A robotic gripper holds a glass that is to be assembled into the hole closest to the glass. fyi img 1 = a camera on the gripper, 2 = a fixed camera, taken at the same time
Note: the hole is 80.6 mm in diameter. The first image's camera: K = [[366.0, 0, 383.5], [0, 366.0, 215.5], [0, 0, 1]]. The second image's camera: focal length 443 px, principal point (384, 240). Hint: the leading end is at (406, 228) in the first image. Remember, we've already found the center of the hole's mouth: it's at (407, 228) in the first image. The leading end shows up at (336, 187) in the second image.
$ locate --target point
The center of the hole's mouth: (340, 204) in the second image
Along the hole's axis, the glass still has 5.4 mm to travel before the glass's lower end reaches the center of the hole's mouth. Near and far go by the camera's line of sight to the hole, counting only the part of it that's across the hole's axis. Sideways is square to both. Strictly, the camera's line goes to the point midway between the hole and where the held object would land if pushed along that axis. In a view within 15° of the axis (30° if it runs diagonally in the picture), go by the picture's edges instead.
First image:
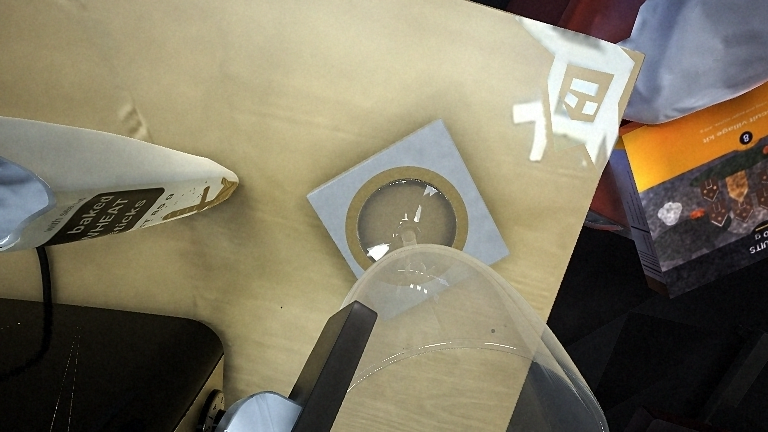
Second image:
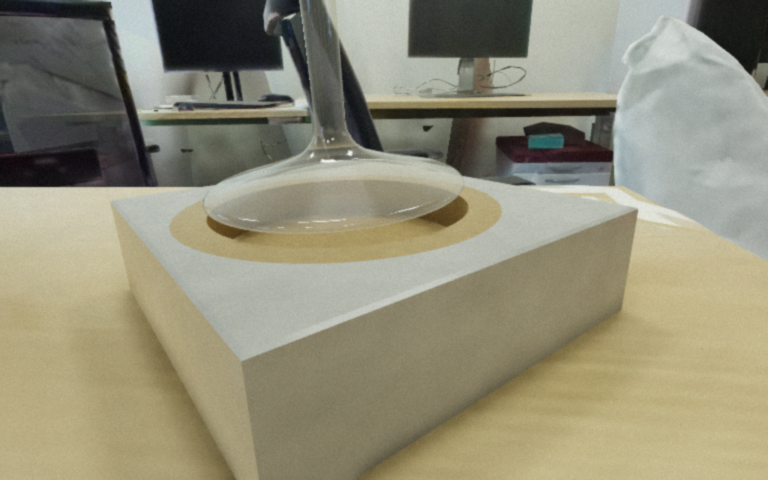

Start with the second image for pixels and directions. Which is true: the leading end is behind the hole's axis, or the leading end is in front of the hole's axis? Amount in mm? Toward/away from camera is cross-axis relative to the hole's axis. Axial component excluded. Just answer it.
1.0 mm behind
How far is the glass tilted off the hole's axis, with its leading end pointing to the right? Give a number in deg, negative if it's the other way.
2
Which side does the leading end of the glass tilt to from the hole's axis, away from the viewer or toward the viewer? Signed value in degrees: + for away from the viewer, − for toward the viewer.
3
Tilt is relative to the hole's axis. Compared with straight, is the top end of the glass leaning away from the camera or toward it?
Toward
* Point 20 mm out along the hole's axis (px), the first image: (410, 234)
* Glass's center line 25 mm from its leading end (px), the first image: (409, 239)
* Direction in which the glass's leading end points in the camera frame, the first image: [0.00, -0.27, 0.96]
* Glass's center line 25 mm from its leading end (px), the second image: (328, 106)
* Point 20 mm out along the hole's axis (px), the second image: (336, 141)
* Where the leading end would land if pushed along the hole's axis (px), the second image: (337, 204)
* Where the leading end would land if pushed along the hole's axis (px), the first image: (406, 227)
